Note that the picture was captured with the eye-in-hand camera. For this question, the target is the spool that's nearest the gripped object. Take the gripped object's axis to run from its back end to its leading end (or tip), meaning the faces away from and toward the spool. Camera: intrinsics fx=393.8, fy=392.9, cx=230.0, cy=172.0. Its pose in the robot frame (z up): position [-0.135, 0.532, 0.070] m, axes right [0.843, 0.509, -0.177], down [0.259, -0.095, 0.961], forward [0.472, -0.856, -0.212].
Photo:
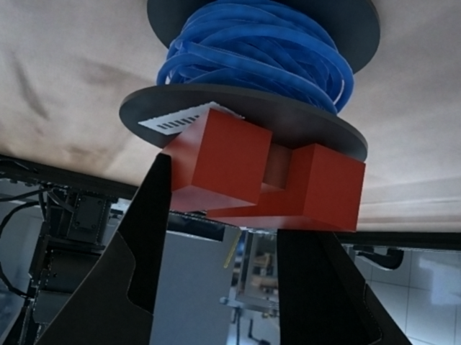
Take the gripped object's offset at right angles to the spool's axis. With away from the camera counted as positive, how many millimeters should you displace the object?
-9.1 mm
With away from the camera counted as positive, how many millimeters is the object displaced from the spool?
9.1 mm
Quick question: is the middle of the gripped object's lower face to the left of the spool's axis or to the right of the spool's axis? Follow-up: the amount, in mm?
right, 1.2 mm
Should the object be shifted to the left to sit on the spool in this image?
Yes
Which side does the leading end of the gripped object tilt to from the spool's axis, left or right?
right
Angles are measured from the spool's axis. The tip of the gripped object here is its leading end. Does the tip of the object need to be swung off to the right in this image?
No.
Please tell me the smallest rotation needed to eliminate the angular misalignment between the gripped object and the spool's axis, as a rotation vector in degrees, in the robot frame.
[-1, 2, 0]
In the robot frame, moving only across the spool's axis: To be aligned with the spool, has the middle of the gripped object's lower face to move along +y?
yes
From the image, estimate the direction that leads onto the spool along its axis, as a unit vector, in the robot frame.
[0.00, 0.00, -1.00]
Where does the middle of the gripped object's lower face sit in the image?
[242, 158]
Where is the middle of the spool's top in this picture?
[240, 145]
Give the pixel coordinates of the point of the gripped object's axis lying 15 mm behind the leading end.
[232, 204]
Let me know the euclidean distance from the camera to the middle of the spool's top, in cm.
11.6 cm
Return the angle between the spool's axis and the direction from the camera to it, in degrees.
73.6°
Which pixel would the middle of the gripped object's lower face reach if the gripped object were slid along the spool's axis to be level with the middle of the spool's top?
[242, 154]
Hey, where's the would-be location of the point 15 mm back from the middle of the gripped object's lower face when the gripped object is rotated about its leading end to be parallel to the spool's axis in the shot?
[233, 204]
